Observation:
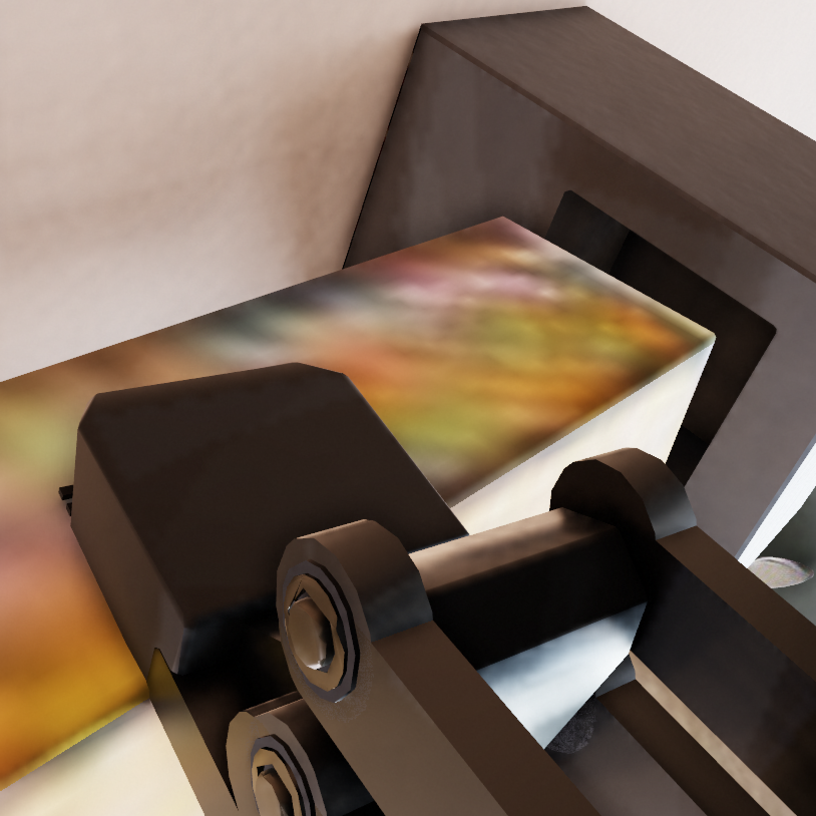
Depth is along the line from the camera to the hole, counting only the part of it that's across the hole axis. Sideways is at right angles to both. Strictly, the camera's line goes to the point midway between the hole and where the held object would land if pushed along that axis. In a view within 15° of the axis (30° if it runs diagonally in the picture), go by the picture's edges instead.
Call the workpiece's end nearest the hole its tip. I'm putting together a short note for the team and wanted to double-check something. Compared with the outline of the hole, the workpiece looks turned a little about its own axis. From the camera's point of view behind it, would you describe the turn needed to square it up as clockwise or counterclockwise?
Clockwise

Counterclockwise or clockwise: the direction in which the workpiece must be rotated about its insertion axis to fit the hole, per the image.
clockwise
